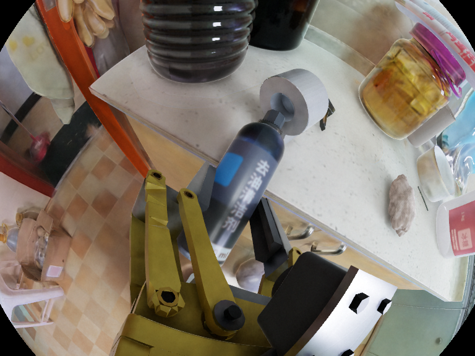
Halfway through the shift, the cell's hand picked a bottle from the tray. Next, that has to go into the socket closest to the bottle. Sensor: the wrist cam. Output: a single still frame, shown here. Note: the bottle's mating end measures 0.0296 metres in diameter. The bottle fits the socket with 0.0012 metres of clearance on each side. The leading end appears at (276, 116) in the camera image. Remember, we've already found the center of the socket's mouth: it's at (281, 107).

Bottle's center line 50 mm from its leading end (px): (253, 155)
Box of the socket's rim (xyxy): [270, 92, 294, 121]
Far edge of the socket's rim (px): (273, 112)
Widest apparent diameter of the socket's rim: 31 px
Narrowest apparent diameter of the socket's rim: 21 px
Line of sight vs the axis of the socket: 47 degrees
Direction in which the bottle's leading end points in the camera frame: [0.49, -0.86, 0.14]
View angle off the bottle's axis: 59 degrees
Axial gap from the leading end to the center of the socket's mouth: 5.8 mm
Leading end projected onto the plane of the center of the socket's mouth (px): (280, 114)
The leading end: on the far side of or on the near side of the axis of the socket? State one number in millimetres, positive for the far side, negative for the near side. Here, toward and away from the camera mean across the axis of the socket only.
7.7
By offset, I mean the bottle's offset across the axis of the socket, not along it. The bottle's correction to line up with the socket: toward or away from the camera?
Toward
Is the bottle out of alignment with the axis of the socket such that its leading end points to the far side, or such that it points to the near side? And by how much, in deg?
Near side, 5 degrees
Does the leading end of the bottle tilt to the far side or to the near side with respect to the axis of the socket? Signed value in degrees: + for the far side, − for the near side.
-5
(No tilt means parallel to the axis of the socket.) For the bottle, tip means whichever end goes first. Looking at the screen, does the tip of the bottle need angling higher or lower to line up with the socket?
Lower
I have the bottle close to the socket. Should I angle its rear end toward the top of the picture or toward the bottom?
Top
